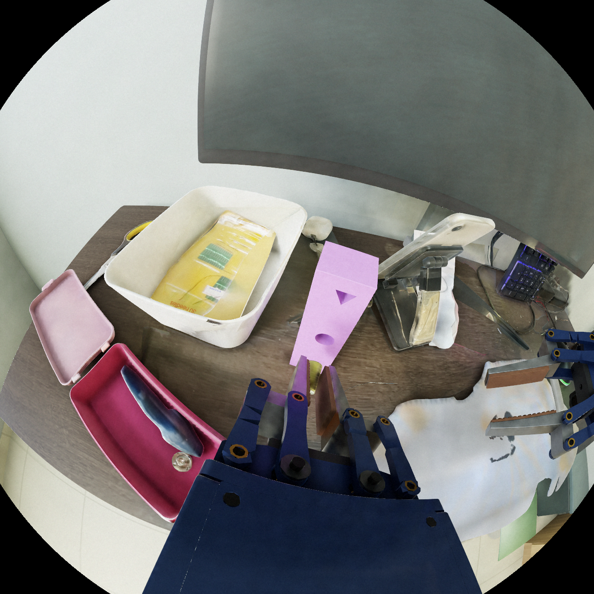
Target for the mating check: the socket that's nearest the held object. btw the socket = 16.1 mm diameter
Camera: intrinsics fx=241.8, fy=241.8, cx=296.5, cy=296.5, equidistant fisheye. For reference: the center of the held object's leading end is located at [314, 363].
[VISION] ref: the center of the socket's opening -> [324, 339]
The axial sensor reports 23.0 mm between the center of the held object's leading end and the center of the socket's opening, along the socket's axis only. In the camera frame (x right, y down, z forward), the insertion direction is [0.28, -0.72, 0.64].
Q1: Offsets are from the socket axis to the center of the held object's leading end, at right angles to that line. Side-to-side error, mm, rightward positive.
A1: -2.8 mm

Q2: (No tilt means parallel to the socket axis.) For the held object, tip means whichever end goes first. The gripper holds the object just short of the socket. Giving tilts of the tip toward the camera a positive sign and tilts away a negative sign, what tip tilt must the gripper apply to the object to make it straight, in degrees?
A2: -7°

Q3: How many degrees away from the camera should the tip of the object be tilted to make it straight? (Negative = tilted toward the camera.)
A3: 7°

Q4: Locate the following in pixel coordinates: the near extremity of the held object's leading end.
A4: [315, 360]

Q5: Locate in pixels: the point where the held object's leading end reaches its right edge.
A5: [322, 365]

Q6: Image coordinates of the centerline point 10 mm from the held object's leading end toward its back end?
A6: [311, 375]

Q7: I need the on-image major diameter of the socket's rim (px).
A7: 20

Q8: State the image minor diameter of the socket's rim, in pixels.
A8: 11

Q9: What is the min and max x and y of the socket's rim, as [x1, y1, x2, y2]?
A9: [314, 333, 334, 345]

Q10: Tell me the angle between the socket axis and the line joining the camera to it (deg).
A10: 58

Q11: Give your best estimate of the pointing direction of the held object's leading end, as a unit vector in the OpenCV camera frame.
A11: [0.28, -0.79, 0.55]

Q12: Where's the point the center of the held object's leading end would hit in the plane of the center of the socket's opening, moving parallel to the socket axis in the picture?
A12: [321, 338]

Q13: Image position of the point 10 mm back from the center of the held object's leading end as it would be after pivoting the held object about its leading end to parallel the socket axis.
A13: [311, 375]
